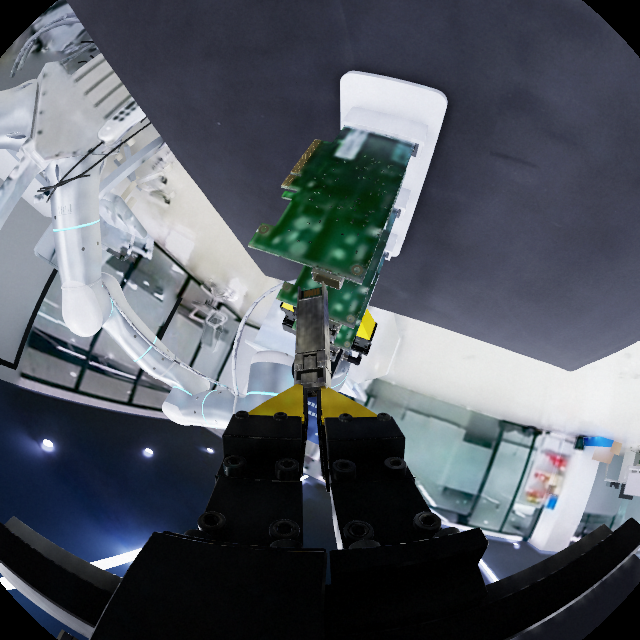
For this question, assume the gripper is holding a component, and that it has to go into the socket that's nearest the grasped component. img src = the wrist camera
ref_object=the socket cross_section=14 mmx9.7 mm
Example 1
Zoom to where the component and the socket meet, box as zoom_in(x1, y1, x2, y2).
zoom_in(240, 240, 390, 390)
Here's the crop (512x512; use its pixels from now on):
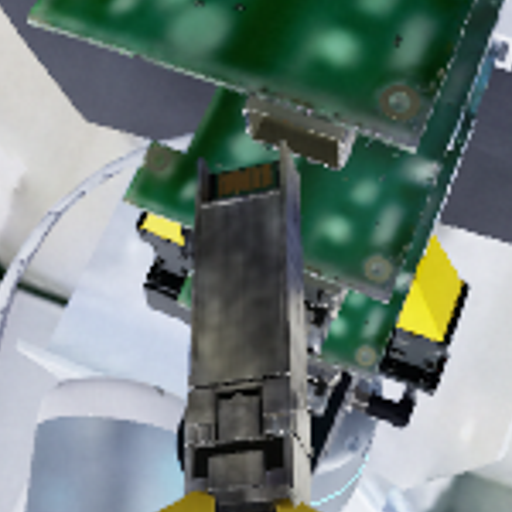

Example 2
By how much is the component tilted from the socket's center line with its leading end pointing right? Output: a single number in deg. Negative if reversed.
-19

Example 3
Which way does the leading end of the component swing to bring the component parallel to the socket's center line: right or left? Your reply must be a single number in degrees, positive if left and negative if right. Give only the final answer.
-19

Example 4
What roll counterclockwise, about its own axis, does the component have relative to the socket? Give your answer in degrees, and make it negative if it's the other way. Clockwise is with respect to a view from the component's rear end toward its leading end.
15

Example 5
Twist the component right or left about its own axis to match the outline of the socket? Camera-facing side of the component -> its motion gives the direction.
right

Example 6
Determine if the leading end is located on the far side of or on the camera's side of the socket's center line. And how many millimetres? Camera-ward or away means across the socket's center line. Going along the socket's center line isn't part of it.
5.5 mm to the far side

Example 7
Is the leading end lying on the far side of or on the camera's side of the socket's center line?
far side

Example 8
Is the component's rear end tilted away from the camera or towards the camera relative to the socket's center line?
towards

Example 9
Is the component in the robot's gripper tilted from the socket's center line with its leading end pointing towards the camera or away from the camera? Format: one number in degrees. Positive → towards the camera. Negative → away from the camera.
-24

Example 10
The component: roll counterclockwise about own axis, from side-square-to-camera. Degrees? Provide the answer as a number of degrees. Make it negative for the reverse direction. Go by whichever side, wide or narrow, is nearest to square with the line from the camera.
17
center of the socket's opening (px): (293, 139)
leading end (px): (248, 163)
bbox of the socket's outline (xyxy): [247, 108, 338, 168]
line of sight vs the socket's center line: 67°
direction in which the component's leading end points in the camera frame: [-0.01, -0.81, 0.58]
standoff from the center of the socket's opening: 4.3 mm
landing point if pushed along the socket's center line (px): (259, 139)
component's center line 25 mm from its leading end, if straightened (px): (179, 311)
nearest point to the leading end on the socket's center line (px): (282, 164)
